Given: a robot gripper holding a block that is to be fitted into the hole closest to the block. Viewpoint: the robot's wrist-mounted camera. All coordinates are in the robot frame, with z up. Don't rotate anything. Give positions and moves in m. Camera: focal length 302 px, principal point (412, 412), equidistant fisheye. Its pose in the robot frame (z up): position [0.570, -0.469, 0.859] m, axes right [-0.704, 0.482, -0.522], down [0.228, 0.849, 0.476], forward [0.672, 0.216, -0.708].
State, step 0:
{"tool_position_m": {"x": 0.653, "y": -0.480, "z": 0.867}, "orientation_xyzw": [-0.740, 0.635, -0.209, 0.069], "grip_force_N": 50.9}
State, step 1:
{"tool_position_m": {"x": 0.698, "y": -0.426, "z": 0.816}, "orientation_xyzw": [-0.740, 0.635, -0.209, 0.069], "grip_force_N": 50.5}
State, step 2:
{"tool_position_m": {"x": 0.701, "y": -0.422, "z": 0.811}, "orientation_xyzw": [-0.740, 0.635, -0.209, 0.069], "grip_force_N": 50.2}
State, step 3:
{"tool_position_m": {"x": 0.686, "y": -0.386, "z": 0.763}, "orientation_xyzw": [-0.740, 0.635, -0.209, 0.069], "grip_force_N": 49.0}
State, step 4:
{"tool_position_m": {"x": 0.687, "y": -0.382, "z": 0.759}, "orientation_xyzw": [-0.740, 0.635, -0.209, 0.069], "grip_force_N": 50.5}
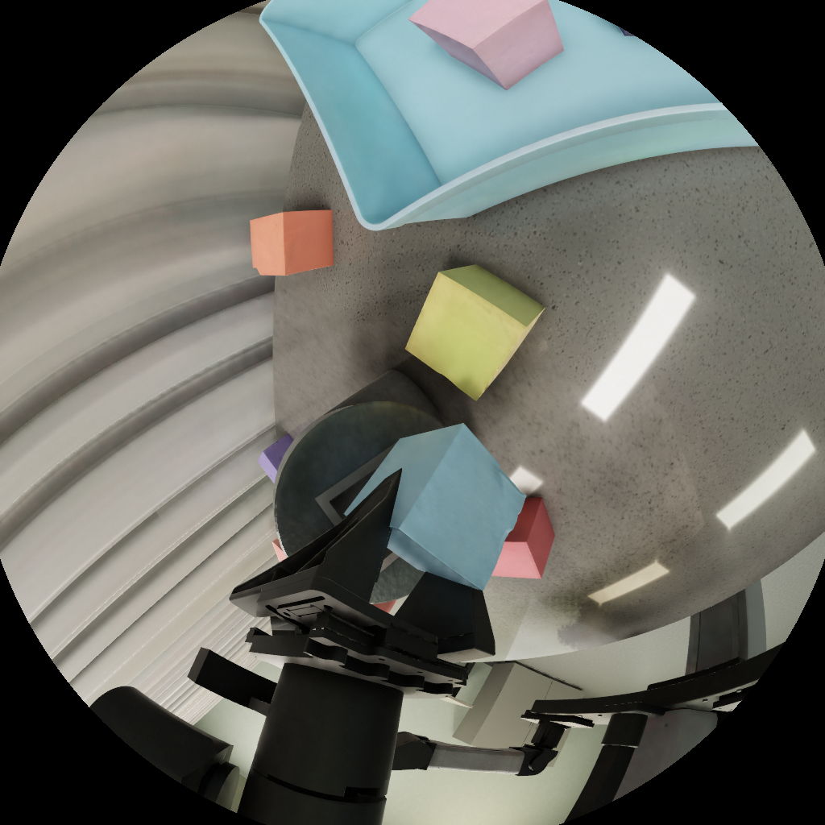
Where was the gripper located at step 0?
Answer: {"x": 0.653, "y": -0.480, "z": 0.867}
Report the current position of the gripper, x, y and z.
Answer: {"x": 0.687, "y": -0.382, "z": 0.759}
